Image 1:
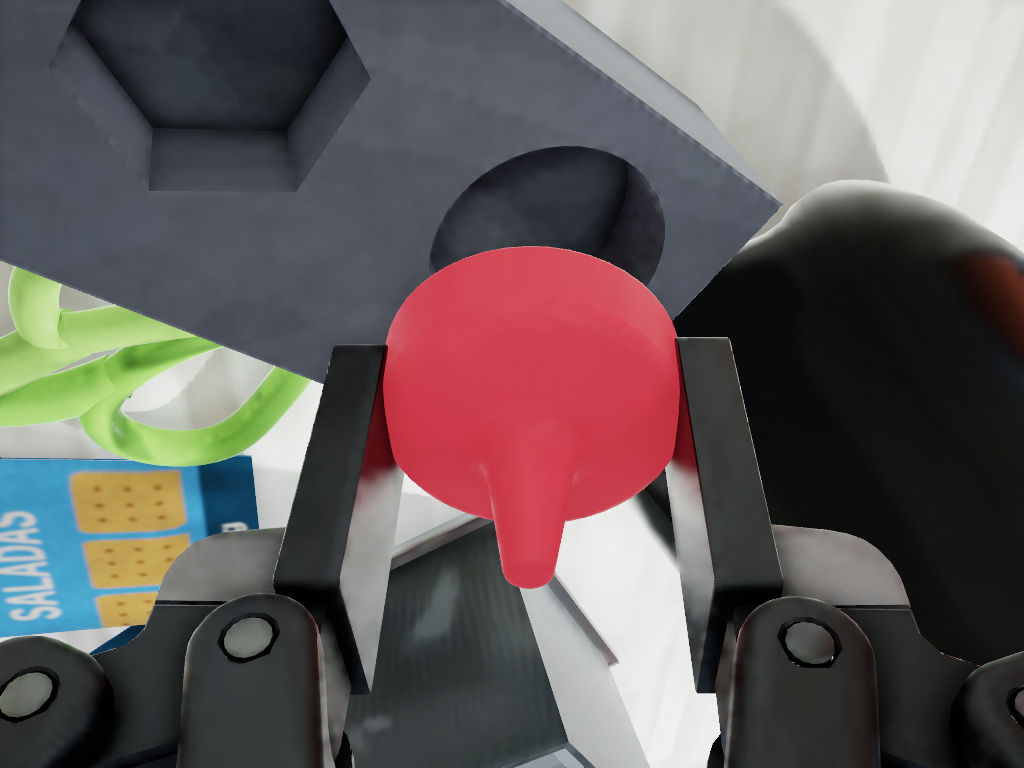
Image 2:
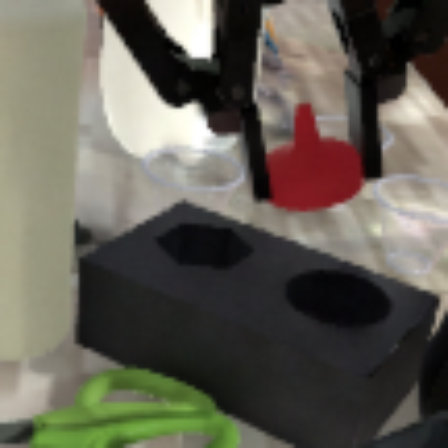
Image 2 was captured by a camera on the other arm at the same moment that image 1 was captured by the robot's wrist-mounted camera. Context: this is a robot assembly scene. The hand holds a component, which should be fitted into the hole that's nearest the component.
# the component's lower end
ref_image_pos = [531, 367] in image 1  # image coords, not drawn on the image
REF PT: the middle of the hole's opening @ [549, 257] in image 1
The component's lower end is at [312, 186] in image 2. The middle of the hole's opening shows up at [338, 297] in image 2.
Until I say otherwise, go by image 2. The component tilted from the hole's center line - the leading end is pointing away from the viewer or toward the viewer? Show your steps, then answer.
If it were straight, the component would be seen about 67° from end-on
It's seen about 63° from end-on
Its back end leans 67 - 63 = 4° toward the viewer, so its leading end points away from the viewer
Final answer: away

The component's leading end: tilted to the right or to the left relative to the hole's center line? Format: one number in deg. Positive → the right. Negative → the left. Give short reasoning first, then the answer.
Leading end at [312, 186]
30 mm back along its center line: [304, 114]
If it were straight, that would be at [325, 113]
The difference has a component of 20.3 px to the left
At about 2.7 px/mm, that's 20.3 / 2.7 = 7.5 mm
Its back end leans asin(7.5 / 30) = 14° that way, so its leading end points to the right
Final answer: 14

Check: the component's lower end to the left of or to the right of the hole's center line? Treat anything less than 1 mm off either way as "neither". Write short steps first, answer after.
Leading end at [312, 186], hole at [338, 297]
Gap along the axis ≈ 41.8 mm
Pushed straight in, it lands at [297, 279]
Its miss has a component of 43.7 px to the left
Scale that way ≈ 2.49 px/mm
Offset = 43.7 / 2.49 = 17.6 mm
Final answer: left

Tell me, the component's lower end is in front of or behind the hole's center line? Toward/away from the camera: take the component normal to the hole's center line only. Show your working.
Image 2: leading end at [312, 186], hole at [338, 297]
Image 1: leading end at [531, 367], hole at [549, 257]
Let g be the gap along the axis, d the offset away from image 2's camera, and s the offset to the right in image 2
s ≈ -17.5 mm
In image 2 it looks 40.0 mm out along the axis: 0.87 g + 0.49 d + 0.01 s = 40.0
In image 1 it looks 12.1 mm out along the axis: 0.62 g - 0.61 d + 0.5 s = 12.1
Solving: g = 41.6 mm, d = 8.1 mm
Final answer: behind

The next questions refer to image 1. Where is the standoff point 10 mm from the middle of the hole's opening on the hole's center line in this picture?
[565, 290]

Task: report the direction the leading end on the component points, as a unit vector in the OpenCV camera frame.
[0.03, -0.68, 0.73]

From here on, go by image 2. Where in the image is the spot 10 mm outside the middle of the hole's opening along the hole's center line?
[342, 275]

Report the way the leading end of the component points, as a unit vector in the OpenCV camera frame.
[0.15, 0.85, 0.50]

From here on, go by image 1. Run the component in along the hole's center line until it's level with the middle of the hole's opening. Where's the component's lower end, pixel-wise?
[467, 206]

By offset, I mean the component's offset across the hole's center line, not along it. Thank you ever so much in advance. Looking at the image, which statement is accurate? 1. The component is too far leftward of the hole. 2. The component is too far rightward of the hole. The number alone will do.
1

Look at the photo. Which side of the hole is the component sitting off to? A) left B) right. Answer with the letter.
A
